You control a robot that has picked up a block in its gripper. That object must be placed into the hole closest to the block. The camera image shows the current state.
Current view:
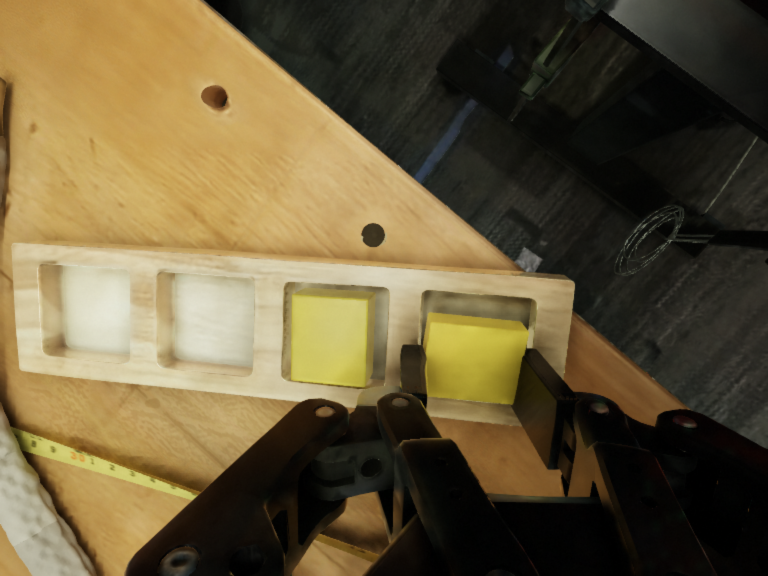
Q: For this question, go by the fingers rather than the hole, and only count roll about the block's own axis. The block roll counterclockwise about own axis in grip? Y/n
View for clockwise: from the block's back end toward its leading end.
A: no

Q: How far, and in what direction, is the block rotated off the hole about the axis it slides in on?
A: 3 degrees clockwise

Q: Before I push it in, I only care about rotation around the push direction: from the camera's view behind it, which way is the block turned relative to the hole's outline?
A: Clockwise

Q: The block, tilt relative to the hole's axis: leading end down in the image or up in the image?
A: up

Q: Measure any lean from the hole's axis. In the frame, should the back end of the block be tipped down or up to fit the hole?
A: up

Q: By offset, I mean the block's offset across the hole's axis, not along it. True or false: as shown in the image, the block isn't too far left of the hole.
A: False

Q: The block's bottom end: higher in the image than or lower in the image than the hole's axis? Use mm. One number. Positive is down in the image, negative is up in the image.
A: 1

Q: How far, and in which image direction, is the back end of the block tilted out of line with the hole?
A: 8° to the right

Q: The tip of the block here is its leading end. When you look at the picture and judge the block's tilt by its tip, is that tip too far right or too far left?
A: The tip is too far left.

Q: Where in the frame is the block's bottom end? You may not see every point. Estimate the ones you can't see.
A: [467, 351]

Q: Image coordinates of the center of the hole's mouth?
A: [474, 347]

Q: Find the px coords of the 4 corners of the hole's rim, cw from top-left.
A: [421, 289], [537, 298], [526, 406], [414, 394]

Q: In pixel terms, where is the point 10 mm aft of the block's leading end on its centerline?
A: [473, 364]

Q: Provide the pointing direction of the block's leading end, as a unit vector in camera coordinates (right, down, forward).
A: [0.00, -0.27, 0.96]

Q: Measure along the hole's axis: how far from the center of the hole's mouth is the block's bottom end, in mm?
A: Hard to tell from nearly end-on: about 0 to 18 mm. A look from the side would help.

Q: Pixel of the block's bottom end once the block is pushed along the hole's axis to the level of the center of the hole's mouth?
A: [467, 349]
